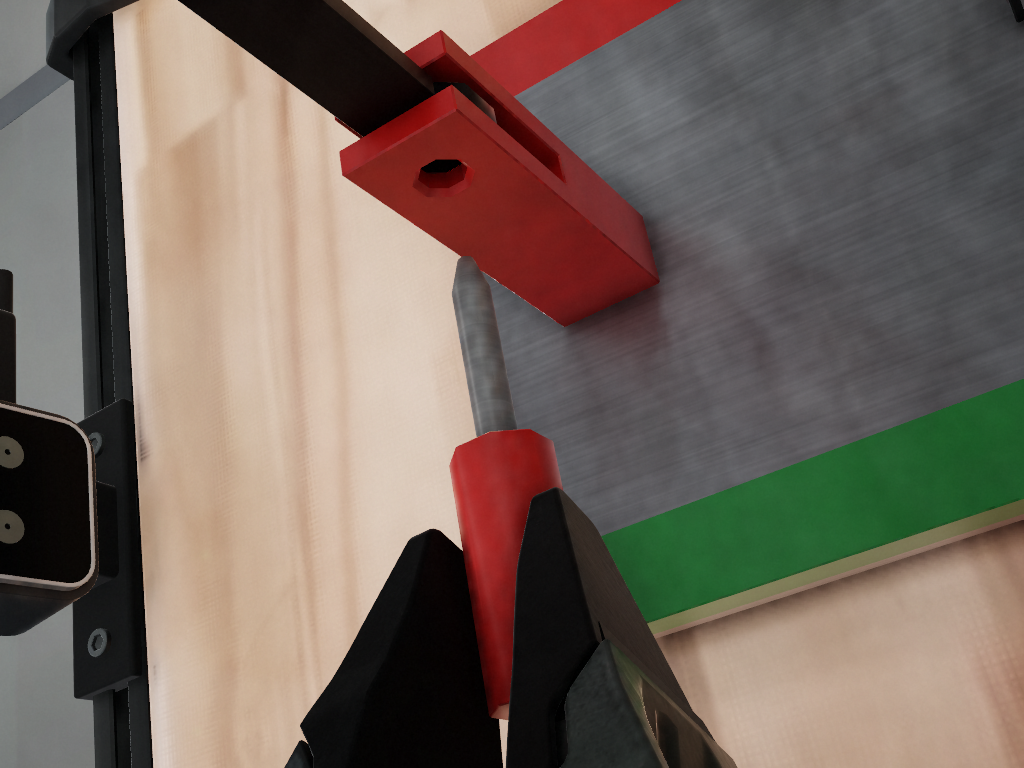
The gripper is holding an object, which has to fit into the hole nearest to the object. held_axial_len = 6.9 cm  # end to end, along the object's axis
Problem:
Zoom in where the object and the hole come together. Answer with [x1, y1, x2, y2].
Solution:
[260, 30, 640, 410]
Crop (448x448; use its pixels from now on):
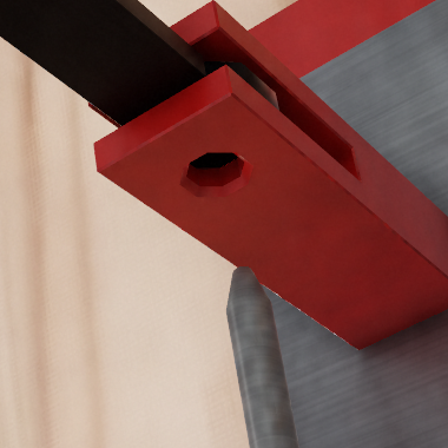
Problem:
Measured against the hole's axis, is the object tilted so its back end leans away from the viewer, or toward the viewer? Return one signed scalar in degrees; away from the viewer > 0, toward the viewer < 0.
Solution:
-1
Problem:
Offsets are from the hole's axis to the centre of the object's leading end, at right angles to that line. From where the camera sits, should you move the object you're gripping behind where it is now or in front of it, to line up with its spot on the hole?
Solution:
In front
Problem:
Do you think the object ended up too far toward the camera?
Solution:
No
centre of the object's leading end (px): [241, 270]
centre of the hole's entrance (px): [216, 174]
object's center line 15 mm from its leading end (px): [259, 368]
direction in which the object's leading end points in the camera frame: [-0.17, -0.87, 0.46]
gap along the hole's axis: 14.6 mm
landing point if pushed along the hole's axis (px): [225, 180]
